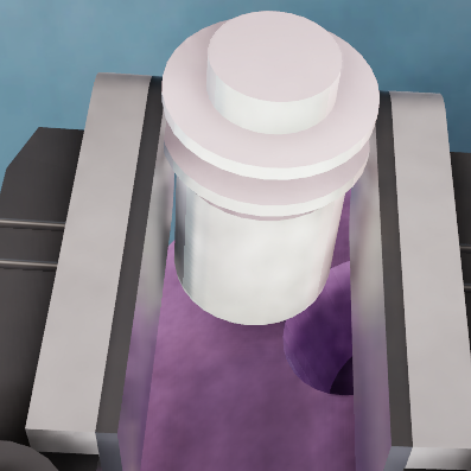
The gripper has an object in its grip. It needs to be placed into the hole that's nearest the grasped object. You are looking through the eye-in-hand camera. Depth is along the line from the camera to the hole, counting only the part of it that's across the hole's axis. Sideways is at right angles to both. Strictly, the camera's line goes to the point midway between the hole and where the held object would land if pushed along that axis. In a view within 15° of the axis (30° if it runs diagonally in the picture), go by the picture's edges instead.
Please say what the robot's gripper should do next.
Tilt the object's rear end 22° left and 13° away from the camera, pivoting on its leading end. Move the object 7.5 mm right and 6.2 mm towards the camera. Then push it straight in.
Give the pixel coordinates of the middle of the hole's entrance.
(360, 322)
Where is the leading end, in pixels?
(251, 267)
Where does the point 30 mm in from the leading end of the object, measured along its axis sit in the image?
(274, 67)
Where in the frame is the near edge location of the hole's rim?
(395, 381)
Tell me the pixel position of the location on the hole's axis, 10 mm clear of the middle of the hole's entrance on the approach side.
(332, 269)
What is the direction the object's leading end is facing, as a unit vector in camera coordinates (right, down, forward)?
[-0.11, 0.69, 0.72]
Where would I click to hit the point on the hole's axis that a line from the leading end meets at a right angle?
(332, 269)
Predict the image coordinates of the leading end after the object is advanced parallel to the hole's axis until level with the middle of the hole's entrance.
(282, 319)
